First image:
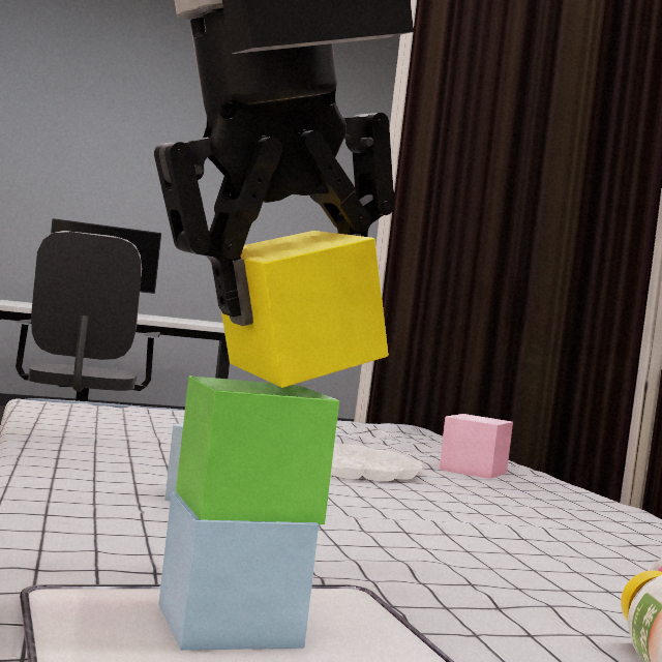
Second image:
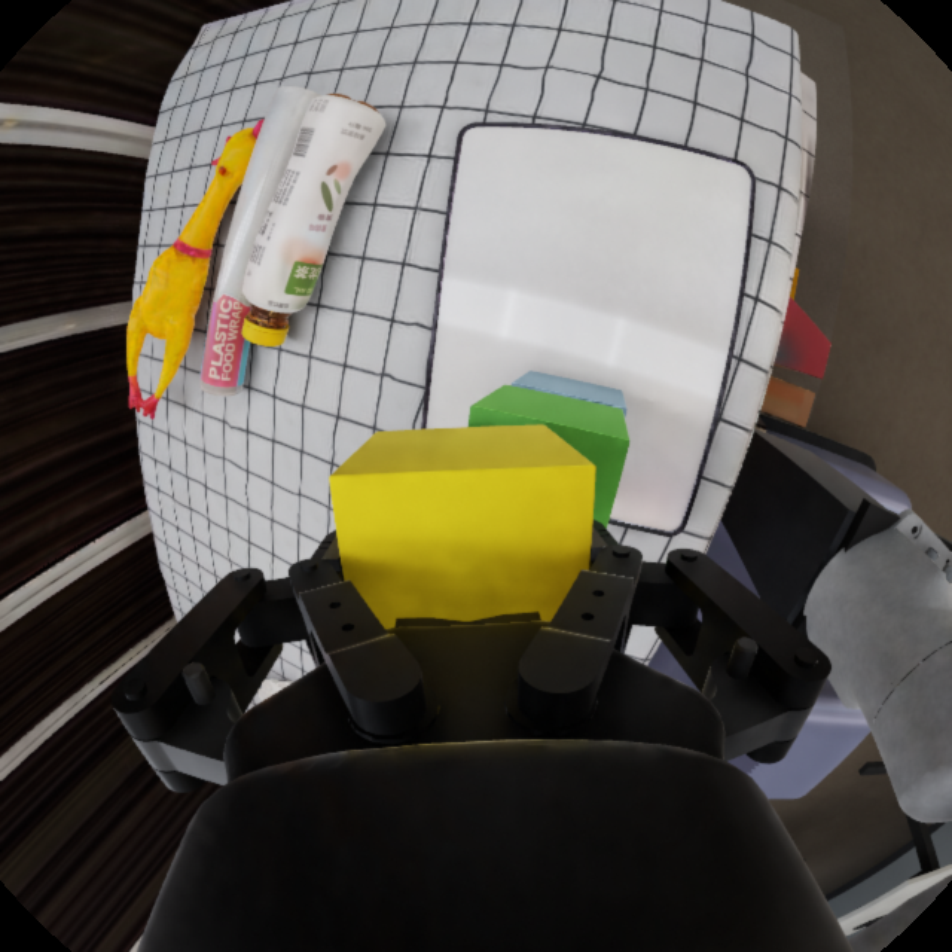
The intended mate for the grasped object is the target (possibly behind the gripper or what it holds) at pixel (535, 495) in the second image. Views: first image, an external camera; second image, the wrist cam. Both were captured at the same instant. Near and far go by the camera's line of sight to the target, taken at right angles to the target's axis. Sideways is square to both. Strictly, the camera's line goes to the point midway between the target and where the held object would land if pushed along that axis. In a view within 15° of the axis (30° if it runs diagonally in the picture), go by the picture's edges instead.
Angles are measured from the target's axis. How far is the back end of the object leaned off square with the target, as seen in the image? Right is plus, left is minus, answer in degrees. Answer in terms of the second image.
14°
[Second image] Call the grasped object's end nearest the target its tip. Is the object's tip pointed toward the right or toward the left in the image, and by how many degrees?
Toward the left, 14°
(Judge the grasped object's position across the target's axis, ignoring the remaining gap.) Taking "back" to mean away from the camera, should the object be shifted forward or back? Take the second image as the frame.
forward
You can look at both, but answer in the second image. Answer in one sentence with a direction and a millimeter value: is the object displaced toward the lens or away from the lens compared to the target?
It is displaced 13.9 mm away from the lens.
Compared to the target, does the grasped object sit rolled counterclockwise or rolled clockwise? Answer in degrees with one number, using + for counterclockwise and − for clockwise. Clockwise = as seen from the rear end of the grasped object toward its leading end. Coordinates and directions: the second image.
10
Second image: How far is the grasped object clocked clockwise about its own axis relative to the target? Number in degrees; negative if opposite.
-10
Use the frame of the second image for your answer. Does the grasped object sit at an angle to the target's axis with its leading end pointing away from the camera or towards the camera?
Away
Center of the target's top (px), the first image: [261, 387]
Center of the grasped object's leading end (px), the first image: [307, 360]
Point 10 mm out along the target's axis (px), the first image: [263, 370]
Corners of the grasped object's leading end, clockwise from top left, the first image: [229, 364], [328, 337], [389, 356], [282, 388]
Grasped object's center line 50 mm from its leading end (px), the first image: [295, 278]
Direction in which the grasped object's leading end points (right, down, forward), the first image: [0.13, 0.96, 0.25]
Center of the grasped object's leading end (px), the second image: [463, 507]
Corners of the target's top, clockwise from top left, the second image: [469, 405], [631, 439], [592, 577], [451, 542]
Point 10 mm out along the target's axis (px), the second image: [531, 504]
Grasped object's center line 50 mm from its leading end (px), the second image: [466, 559]
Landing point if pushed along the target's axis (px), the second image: [474, 492]
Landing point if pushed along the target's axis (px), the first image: [303, 389]
